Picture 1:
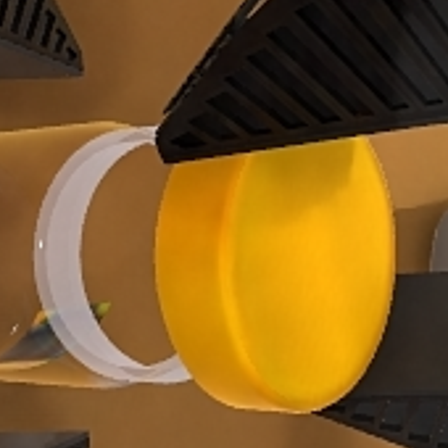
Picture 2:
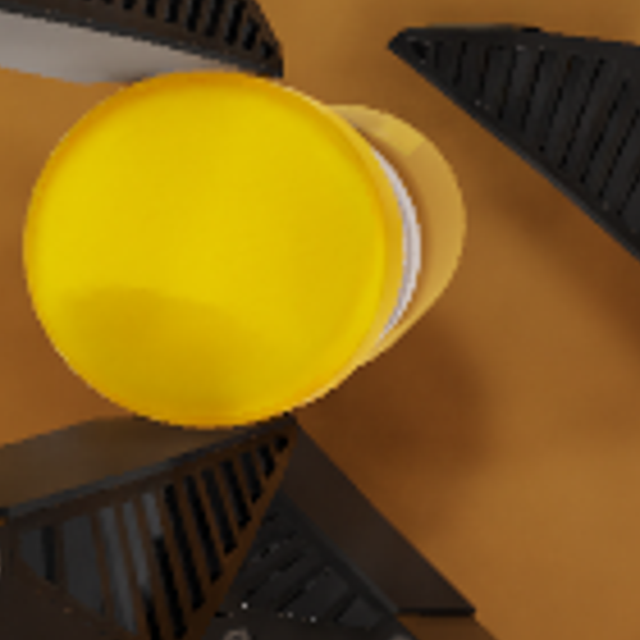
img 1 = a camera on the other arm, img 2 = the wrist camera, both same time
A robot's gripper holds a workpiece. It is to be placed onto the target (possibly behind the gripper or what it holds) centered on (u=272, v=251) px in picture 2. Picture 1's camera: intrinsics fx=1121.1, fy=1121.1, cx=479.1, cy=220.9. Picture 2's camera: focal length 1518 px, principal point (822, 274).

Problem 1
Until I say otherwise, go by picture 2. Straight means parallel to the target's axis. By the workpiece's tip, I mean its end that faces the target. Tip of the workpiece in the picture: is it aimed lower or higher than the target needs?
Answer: lower
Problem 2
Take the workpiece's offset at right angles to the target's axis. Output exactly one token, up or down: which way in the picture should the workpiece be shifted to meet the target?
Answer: down
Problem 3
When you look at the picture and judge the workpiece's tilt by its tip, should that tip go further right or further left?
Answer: The tip should go further left.
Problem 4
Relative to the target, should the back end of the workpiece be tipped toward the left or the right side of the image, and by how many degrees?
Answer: Toward the right side, 4 degrees
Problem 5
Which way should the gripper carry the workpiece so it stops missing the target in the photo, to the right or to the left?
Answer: It should carry it to the right.
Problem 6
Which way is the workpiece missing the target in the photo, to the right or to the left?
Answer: It's missing it to the left.
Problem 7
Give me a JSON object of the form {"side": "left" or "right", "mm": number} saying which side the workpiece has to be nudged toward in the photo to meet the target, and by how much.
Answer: {"side": "right", "mm": 2}
